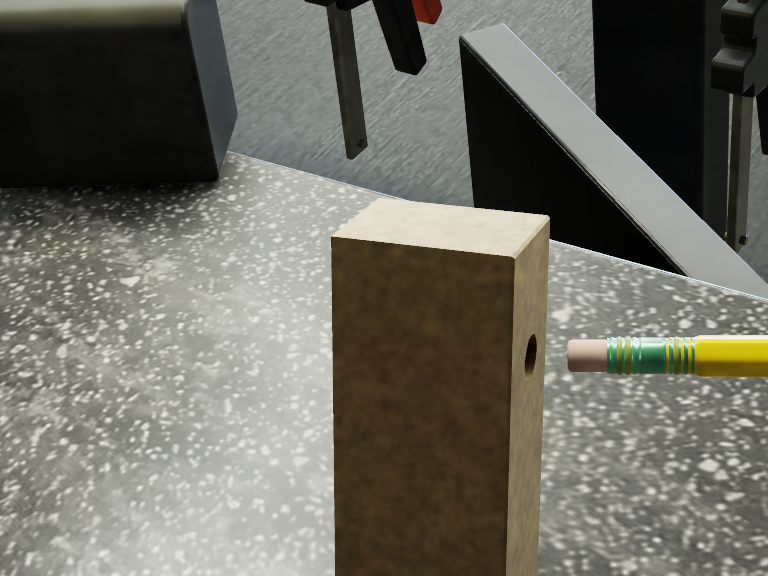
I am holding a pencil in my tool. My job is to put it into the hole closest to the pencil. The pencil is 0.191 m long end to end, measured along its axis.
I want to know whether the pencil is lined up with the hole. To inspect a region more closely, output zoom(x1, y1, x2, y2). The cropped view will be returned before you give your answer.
zoom(440, 230, 740, 530)
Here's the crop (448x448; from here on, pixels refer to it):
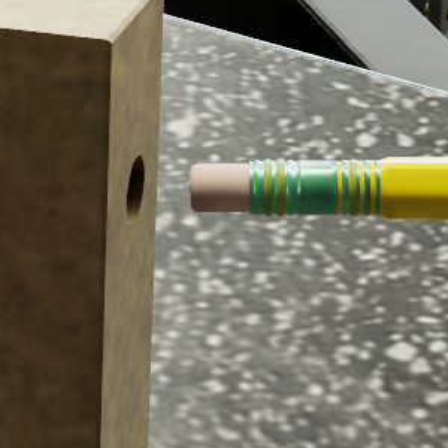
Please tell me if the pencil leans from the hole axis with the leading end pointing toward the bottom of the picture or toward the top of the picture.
Down
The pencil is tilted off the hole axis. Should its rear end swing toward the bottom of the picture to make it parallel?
Yes
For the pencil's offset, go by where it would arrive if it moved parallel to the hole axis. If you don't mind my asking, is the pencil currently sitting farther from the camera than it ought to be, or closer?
closer
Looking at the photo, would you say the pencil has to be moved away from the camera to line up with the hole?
Yes
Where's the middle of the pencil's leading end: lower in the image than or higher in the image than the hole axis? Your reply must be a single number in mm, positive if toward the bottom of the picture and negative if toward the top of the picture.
-1.1
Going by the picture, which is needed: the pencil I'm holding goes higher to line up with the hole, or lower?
lower
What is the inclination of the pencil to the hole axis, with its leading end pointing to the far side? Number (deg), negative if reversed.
-10
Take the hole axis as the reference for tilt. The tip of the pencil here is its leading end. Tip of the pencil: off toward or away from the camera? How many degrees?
Toward, 10°
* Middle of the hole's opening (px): [135, 189]
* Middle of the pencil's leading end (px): [190, 188]
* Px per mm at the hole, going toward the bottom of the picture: 7.7
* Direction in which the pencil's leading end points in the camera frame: [-0.99, 0.01, 0.14]
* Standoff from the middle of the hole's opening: 7.9 mm
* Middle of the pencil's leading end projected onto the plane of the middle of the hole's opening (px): [130, 180]
